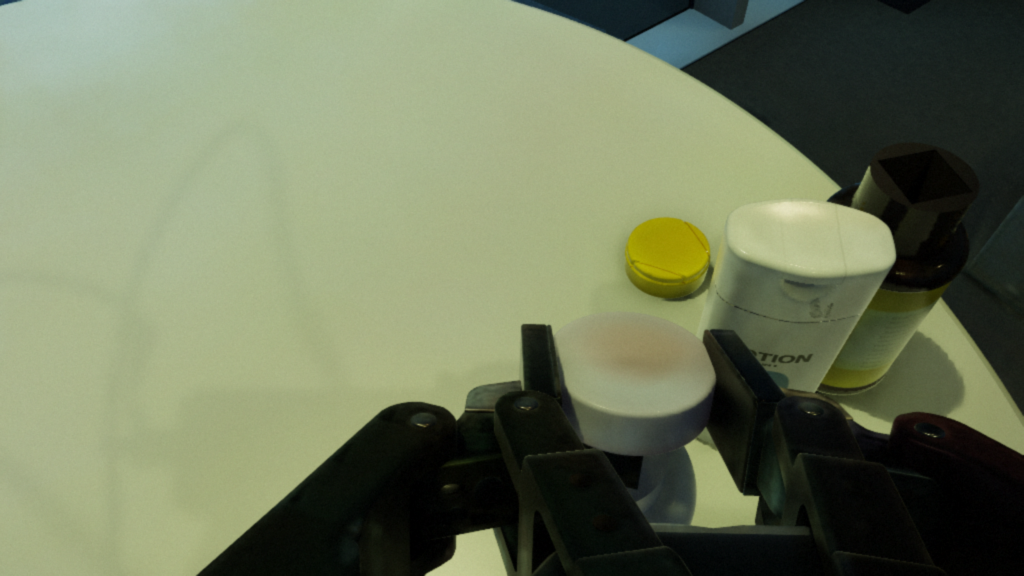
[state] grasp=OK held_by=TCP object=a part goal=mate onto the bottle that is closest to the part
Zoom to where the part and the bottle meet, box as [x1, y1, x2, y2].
[480, 250, 790, 560]
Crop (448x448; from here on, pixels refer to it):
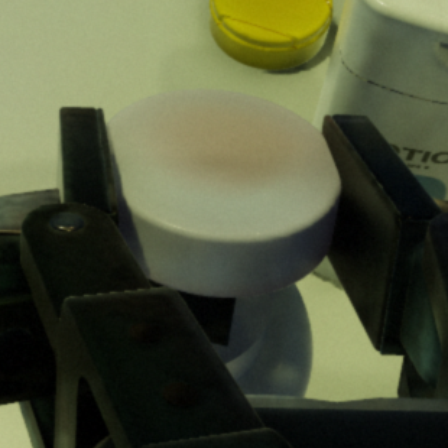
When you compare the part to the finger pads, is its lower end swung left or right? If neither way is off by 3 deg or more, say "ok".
ok
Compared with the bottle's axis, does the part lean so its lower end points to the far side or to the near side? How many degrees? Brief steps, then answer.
If it were straight, the part would be seen about 29° from end-on
It's seen about 50° from end-on
Its upper end leans 50 - 29 = 21° to the far side, so its lower end points to the near side
=> Near side, 21 deg
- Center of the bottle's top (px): [181, 281]
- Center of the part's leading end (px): [210, 212]
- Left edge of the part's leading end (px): [93, 195]
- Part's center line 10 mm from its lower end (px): [216, 165]
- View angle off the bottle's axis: 25 deg
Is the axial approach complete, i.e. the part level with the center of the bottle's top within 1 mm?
No
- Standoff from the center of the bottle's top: 27.7 mm
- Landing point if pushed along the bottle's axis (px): [200, 282]
